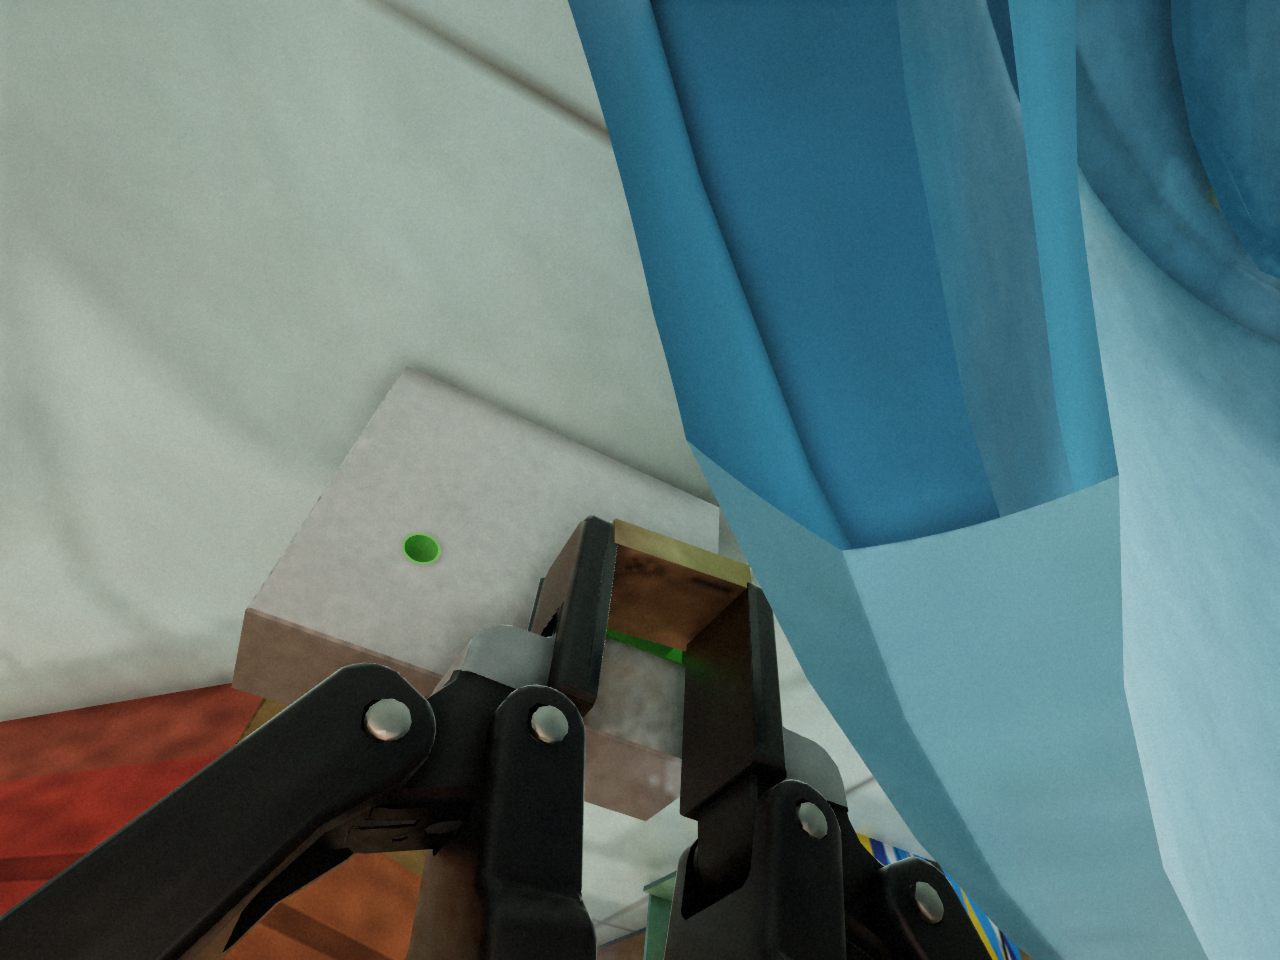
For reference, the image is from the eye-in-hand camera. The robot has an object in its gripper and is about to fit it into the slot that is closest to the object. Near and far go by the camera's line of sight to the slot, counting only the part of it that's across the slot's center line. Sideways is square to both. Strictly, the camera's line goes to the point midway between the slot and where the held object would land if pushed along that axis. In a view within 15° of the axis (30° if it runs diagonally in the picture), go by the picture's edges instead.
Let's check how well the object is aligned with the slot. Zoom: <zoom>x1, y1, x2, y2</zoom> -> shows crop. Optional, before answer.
<zoom>450, 450, 740, 740</zoom>
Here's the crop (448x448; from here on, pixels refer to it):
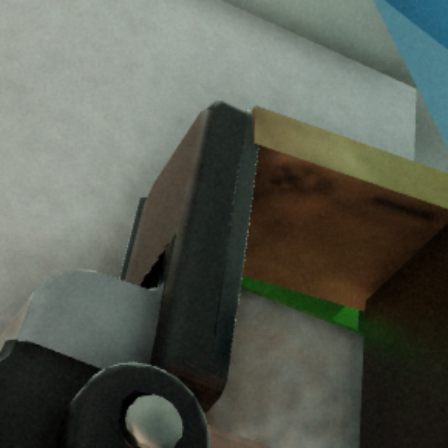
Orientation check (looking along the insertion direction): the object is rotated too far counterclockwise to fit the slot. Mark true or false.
True
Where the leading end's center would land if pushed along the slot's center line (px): (256, 279)
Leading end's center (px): (269, 264)
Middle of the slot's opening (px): (264, 272)
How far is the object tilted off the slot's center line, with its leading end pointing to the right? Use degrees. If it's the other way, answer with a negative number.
-1
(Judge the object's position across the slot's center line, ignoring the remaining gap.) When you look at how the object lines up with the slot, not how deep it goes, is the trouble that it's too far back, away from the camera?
No
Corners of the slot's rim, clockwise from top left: (169, 214), (360, 290), (357, 330), (159, 253)
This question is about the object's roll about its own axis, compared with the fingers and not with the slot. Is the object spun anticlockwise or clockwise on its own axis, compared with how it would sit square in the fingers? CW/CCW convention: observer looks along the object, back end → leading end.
Anticlockwise
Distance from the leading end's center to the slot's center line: 0.002 m
